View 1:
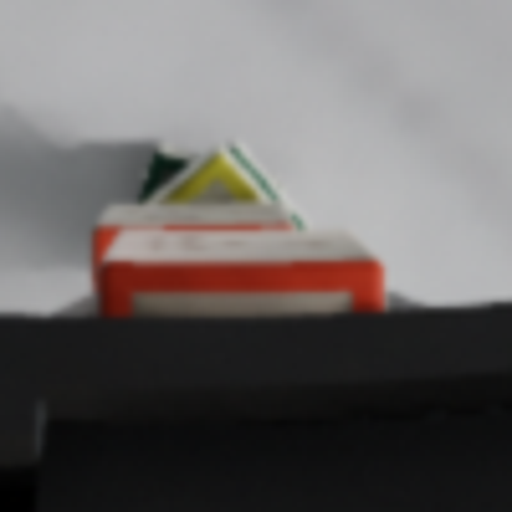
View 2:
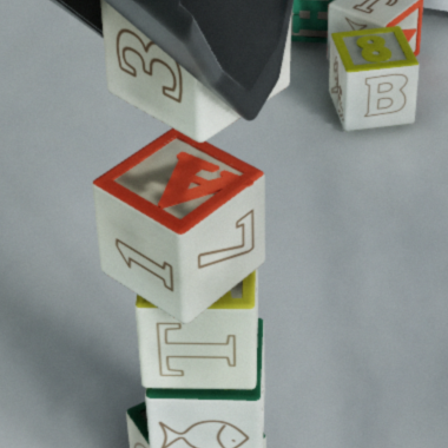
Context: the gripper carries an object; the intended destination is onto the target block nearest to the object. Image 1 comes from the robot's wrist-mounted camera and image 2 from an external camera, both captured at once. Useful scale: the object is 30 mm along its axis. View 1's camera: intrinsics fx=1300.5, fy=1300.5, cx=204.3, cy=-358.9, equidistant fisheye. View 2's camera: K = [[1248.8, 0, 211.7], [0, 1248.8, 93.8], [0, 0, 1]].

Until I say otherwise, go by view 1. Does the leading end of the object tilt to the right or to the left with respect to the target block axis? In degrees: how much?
Left, 1°
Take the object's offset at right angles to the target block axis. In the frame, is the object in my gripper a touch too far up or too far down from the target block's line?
up
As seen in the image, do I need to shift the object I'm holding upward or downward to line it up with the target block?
downward
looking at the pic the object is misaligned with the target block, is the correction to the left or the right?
to the left
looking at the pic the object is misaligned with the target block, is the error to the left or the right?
to the right
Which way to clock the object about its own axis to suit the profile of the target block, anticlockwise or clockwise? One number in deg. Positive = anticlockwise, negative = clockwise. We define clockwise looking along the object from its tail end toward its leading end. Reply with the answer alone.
1
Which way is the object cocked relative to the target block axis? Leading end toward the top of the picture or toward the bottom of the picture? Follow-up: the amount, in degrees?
0°
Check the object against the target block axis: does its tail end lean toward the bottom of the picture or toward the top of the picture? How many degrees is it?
0°
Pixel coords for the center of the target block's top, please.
[196, 322]
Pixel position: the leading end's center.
[235, 341]
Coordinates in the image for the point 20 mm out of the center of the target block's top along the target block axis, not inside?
[194, 351]
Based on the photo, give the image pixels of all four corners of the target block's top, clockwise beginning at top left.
[91, 223], [300, 221], [302, 416], [94, 417]
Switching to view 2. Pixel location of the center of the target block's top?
[178, 175]
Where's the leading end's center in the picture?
[198, 89]
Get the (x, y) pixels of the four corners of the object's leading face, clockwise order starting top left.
[105, 92], [196, 38], [292, 86], [200, 147]
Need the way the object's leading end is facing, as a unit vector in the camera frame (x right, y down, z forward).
[0.02, 0.81, 0.58]
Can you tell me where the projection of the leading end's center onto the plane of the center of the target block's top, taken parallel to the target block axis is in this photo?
[202, 179]
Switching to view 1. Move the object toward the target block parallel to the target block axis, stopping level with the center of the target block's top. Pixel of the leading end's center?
[233, 304]
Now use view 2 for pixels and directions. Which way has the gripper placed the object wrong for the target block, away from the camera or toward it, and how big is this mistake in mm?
Toward the camera, 1.8 mm.
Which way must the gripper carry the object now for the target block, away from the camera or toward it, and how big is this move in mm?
Away from the camera, 1.8 mm.
